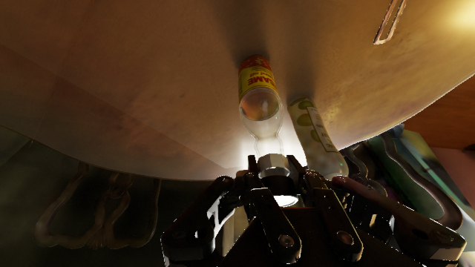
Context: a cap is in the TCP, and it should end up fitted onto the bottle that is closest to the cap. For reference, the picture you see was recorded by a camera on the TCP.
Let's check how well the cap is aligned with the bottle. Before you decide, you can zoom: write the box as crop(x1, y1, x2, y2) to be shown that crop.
crop(220, 140, 320, 240)
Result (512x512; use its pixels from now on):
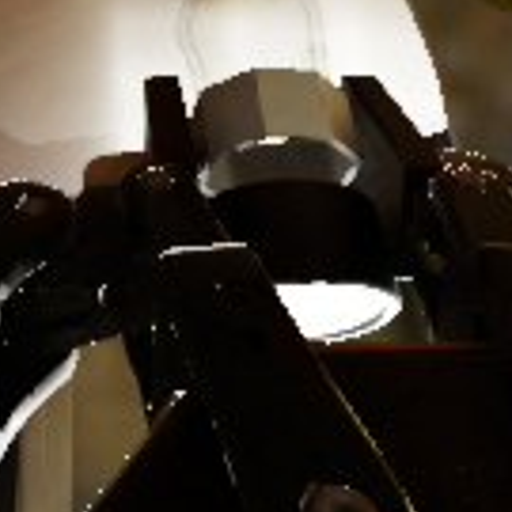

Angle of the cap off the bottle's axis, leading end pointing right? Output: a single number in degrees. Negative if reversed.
0.2

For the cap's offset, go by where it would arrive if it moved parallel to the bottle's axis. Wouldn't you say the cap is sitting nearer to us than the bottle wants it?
No

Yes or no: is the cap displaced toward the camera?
No

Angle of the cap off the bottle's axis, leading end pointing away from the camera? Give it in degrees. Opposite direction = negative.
-1.0
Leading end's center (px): (275, 219)
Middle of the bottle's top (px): (278, 174)
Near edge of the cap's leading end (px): (267, 177)
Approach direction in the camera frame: [-0.02, -0.75, 0.66]
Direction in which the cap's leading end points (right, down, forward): [-0.02, -0.76, 0.65]
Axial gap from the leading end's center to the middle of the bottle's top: 6.7 mm
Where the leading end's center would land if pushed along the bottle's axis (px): (269, 185)
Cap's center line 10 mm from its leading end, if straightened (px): (285, 275)
